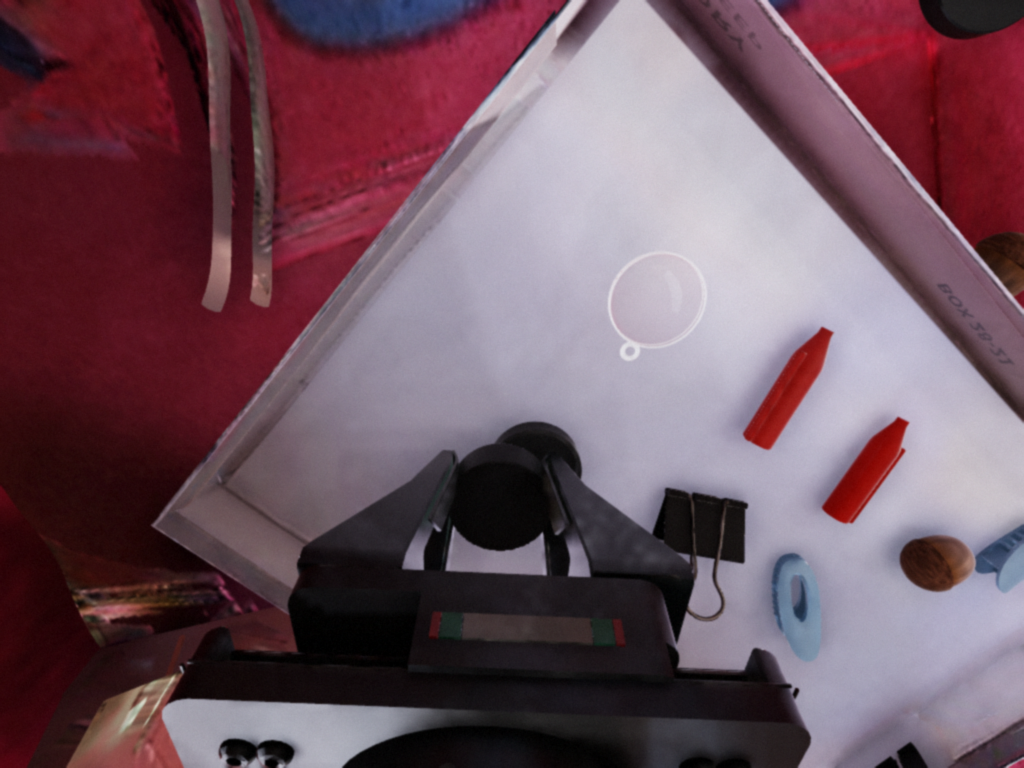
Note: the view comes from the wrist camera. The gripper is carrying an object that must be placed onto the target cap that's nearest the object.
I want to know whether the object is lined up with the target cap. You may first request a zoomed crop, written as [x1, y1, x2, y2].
[300, 360, 600, 660]
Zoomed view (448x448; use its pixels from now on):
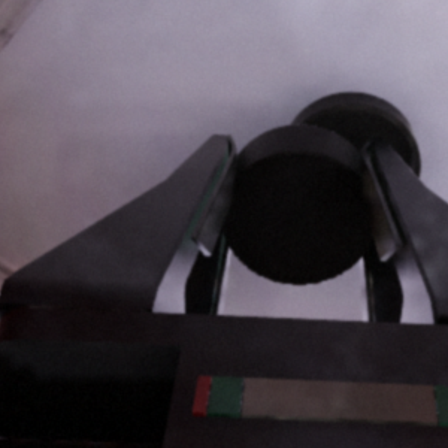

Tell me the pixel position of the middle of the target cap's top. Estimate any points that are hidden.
(351, 168)

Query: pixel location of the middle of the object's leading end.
(299, 189)

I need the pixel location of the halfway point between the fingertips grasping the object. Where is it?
(301, 167)

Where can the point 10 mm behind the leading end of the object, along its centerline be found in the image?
(298, 213)

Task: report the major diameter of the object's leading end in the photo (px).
145 px

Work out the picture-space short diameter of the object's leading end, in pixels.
127 px

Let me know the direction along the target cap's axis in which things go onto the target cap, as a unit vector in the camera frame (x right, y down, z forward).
[-0.01, -0.33, 0.94]

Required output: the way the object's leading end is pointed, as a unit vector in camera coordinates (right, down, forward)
[0.00, -0.33, 0.94]

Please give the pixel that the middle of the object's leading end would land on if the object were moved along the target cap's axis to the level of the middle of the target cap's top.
(300, 174)
